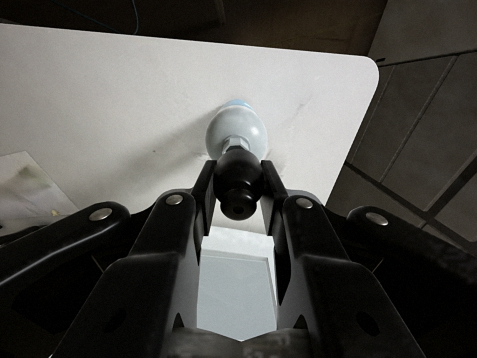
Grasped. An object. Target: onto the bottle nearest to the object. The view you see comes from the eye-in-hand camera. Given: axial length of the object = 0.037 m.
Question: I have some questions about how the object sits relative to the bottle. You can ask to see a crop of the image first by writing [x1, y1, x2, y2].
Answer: [180, 110, 310, 240]
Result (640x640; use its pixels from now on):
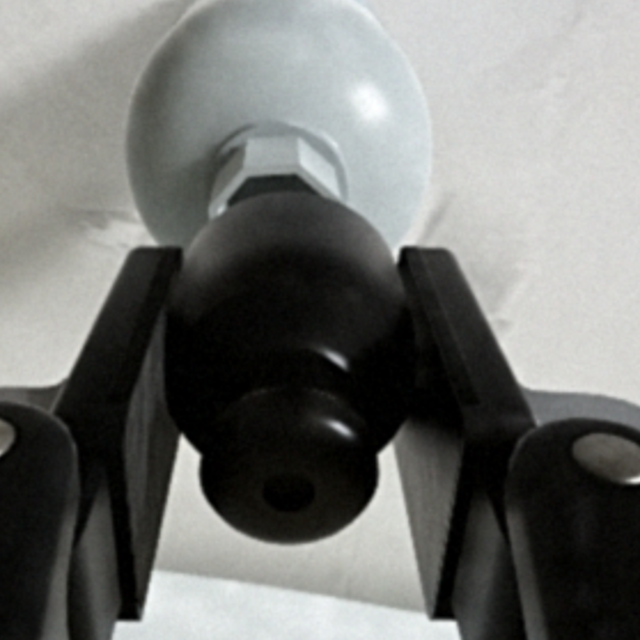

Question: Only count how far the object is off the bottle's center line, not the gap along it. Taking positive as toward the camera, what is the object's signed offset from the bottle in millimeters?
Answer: +3.1 mm

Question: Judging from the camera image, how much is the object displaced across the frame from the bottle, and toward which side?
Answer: 1.9 mm toward the right

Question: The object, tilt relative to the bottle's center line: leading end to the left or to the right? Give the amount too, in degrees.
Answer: right, 0.4 degrees
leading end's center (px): [289, 293]
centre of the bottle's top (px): [276, 229]
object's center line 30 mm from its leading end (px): [289, 442]
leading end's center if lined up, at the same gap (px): [274, 314]
